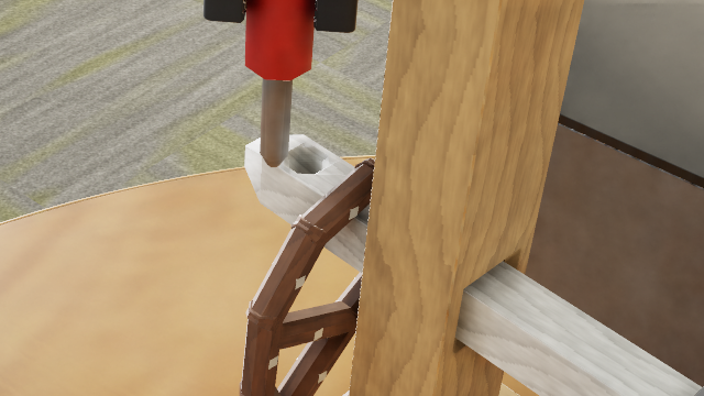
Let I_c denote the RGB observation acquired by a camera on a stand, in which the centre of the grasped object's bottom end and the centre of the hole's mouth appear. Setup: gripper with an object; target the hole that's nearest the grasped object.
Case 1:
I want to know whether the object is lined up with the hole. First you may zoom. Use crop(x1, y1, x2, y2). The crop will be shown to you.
crop(160, 30, 370, 240)
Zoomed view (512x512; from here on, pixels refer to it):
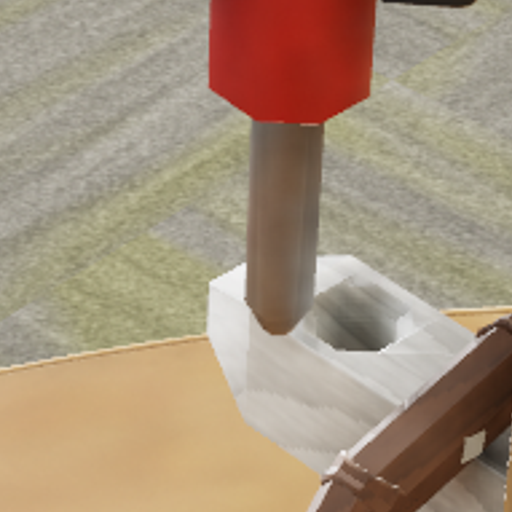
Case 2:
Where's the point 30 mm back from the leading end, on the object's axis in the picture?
(291, 48)
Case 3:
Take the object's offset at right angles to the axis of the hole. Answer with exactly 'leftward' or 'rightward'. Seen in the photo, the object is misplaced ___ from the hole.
leftward
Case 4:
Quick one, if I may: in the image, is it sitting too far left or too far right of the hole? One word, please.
left
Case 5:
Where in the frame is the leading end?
(278, 328)
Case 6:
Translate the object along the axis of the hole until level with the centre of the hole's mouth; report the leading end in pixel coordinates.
(277, 344)
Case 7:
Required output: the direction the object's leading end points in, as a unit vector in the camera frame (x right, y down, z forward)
[-0.08, 0.73, 0.68]
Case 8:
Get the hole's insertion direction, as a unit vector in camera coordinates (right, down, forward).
[-0.08, 0.78, 0.62]
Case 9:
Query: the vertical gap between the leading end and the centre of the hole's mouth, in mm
1.8 mm
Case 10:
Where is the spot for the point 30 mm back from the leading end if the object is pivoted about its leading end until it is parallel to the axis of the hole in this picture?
(292, 32)
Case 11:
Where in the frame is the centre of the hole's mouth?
(357, 318)
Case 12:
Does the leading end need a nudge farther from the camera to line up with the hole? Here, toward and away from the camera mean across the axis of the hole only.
yes
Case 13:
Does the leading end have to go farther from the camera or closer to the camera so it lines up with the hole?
farther
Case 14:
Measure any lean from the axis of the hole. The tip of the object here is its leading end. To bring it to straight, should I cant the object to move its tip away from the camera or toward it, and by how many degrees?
Tip toward the camera, 4.3°
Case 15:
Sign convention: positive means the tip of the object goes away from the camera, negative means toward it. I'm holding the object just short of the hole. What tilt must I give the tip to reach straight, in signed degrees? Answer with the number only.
-4.3
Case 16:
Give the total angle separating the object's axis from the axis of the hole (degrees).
4.3 degrees
